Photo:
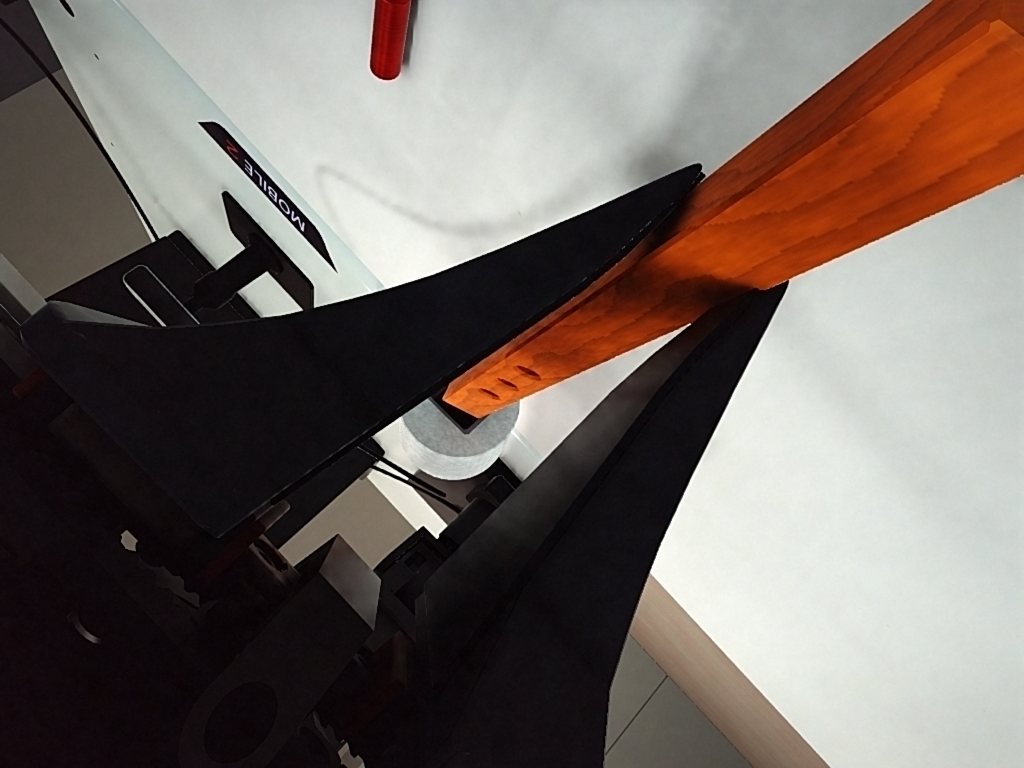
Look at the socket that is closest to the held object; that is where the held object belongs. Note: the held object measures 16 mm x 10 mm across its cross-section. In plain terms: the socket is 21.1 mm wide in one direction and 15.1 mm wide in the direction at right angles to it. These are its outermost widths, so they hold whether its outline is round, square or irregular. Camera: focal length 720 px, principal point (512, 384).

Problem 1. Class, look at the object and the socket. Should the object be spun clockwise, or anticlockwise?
clockwise
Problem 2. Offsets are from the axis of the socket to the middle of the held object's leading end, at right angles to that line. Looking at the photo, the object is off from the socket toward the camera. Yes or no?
Yes
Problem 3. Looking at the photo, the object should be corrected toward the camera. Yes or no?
No
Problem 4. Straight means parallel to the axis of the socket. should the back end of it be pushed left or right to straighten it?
left
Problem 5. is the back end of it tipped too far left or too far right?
right
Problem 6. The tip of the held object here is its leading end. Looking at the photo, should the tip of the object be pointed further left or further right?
It should be pointed further right.
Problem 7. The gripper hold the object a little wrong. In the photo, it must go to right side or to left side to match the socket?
Left side
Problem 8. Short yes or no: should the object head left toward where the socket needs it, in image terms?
Yes
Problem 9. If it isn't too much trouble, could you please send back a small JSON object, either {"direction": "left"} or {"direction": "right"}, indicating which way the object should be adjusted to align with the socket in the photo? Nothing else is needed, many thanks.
{"direction": "left"}
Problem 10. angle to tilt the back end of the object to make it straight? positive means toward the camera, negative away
-8.8°
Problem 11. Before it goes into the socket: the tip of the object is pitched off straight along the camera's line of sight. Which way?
Away from the lens
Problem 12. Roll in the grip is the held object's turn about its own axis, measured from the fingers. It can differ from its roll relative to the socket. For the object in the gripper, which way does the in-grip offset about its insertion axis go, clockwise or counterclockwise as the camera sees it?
counterclockwise
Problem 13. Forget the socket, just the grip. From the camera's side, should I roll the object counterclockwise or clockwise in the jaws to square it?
clockwise
